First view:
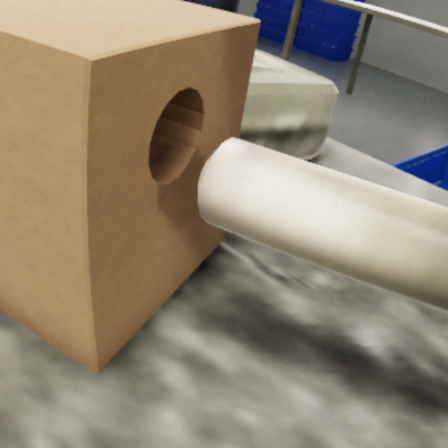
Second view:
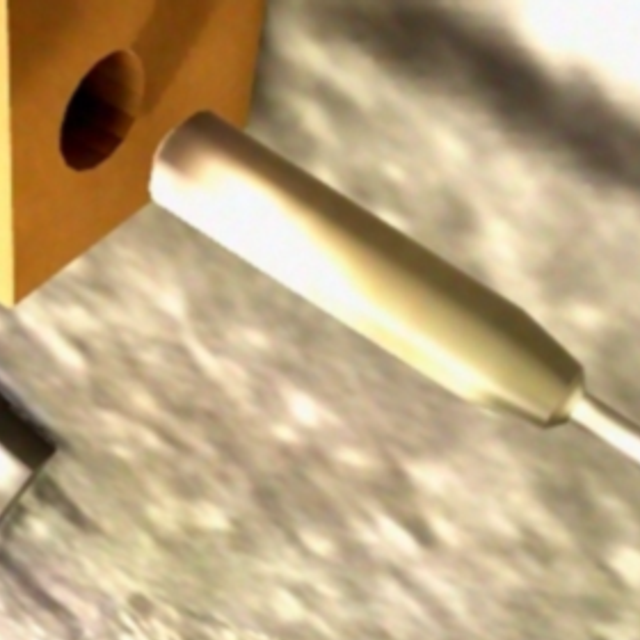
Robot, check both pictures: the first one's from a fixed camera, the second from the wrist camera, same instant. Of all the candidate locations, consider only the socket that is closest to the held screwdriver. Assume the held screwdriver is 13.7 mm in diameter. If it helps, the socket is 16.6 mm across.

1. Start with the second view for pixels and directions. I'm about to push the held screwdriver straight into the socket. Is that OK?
No. Tilt the held screwdriver's rear end 3.6° up in the image, pivoting on its leading end. Shift the held screwdriver 4.1 mm closer to the camera. Then push it straight in.
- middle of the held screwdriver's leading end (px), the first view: [211, 176]
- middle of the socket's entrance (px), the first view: [178, 136]
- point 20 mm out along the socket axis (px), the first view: [289, 177]
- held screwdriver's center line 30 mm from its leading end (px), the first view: [396, 242]
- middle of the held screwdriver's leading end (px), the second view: [172, 149]
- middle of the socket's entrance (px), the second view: [103, 111]
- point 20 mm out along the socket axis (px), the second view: [237, 185]
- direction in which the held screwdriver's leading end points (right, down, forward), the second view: [-0.84, -0.54, 0.07]
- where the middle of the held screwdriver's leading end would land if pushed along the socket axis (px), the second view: [117, 119]
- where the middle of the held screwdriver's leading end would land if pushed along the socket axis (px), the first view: [167, 158]
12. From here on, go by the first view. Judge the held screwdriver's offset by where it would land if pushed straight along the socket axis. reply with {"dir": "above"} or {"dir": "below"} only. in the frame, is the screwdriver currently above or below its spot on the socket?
{"dir": "below"}
